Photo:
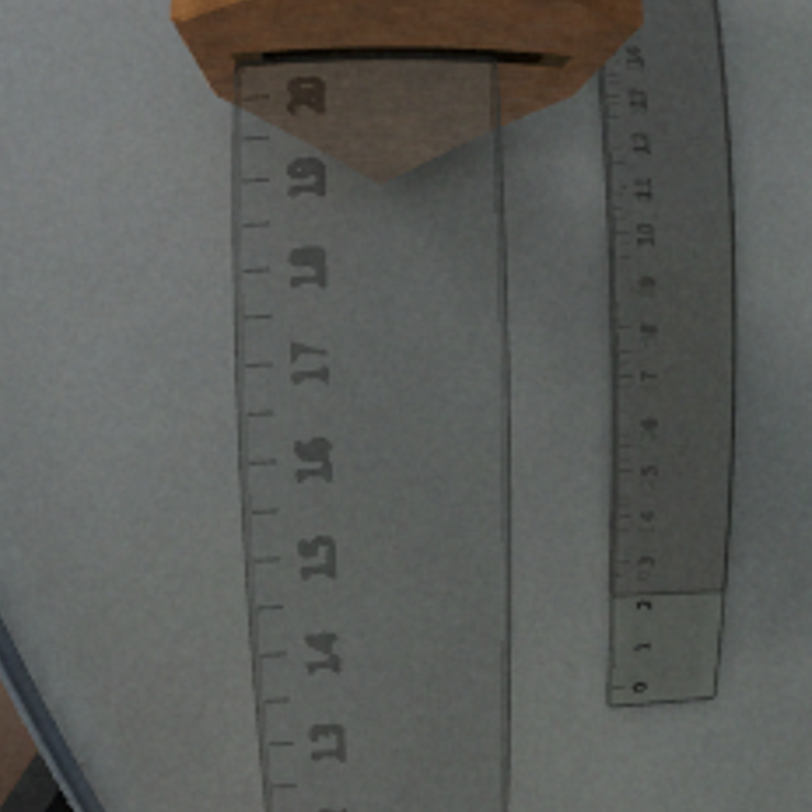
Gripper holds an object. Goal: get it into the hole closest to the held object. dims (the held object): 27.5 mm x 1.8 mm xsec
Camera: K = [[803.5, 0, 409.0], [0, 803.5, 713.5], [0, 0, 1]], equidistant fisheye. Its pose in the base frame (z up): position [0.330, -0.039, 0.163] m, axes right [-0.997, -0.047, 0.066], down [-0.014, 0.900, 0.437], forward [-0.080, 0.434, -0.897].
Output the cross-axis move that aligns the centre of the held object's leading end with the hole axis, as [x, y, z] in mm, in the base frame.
[-3.8, -0.2, 0.5]

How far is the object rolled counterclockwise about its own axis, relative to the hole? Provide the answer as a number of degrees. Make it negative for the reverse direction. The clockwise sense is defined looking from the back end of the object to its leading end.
0

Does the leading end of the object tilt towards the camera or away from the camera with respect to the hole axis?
away

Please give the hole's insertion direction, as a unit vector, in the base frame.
[0.06, -1.00, 0.00]
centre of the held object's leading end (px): (365, 57)
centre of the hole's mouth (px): (402, 53)
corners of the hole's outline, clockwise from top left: (259, 52), (545, 54), (537, 65), (263, 63)
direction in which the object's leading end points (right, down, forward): [-0.02, -0.95, -0.31]
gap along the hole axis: 0.3 mm
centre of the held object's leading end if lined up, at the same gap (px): (402, 55)
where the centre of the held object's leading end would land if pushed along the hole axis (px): (365, 55)
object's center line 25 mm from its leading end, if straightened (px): (369, 271)
